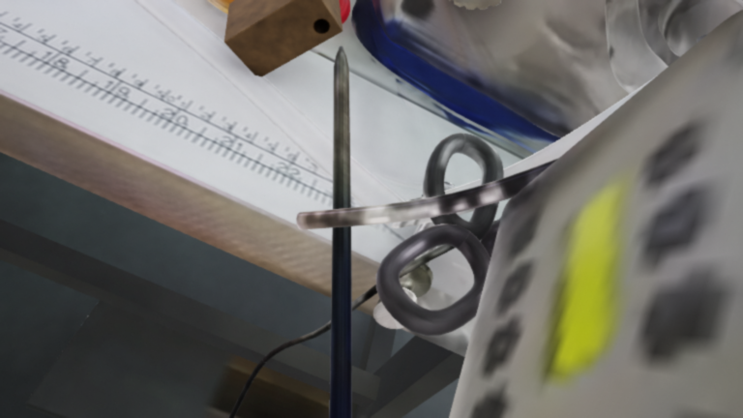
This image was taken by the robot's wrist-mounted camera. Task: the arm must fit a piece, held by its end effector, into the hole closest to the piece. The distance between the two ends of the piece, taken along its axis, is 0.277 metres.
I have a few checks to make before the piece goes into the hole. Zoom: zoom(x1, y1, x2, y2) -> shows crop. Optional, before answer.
zoom(230, 0, 380, 150)
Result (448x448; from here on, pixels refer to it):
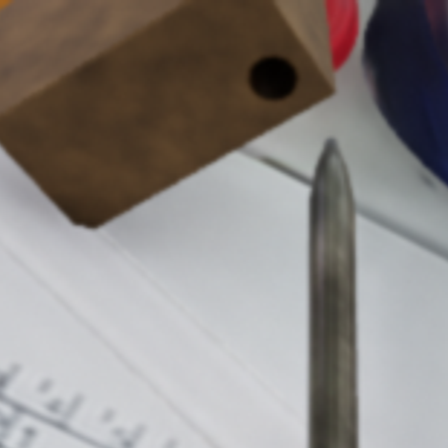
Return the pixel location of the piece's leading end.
(331, 140)
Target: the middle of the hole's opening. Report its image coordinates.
(273, 78)
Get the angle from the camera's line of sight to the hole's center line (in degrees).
31
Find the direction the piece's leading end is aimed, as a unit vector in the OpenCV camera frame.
[-0.02, -0.87, 0.48]
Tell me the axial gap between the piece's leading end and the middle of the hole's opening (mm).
21.3
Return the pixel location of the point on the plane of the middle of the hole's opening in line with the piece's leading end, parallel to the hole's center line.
(322, 59)
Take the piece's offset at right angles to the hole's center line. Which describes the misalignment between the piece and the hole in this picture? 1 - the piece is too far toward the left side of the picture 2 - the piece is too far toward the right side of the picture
2
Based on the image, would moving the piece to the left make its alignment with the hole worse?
No
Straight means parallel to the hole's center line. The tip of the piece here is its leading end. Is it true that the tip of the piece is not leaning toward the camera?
No
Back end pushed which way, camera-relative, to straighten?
Toward the camera.
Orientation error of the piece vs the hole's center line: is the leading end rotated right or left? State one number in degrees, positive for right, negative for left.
5
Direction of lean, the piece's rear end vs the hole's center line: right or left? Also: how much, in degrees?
5° left
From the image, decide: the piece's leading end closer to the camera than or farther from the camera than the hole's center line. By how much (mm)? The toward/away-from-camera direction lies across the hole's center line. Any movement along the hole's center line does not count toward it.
2.6 mm closer
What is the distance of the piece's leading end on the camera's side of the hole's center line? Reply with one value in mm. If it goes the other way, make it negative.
2.6
